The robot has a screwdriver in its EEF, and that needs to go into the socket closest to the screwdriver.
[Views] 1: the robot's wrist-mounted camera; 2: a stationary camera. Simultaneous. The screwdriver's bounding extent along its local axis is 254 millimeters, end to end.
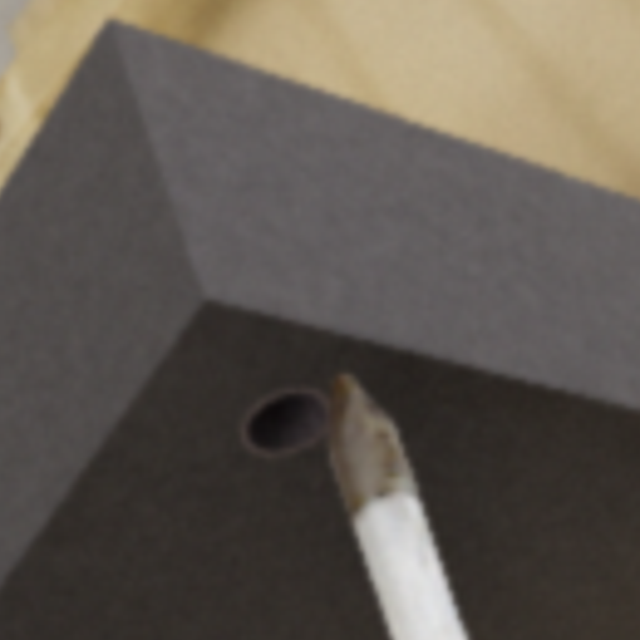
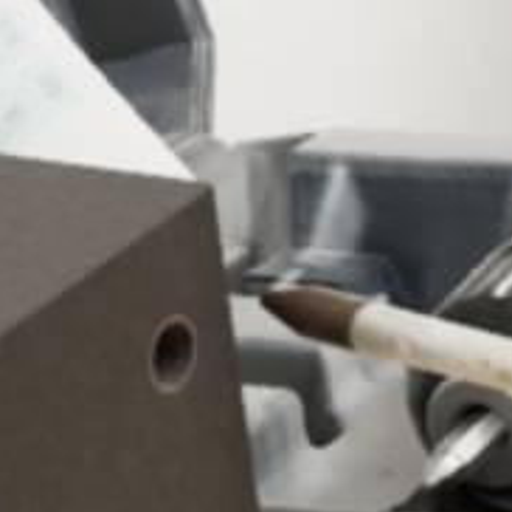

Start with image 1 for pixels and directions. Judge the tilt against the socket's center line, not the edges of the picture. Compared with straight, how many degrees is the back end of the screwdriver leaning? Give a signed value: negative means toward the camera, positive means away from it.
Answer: +5°
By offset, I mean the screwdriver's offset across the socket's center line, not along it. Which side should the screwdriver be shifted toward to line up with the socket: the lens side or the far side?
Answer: the far side
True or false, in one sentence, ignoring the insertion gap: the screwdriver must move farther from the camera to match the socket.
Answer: True, it must move farther from the camera.
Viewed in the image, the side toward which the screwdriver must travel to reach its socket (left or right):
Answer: Left
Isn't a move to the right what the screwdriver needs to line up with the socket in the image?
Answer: No
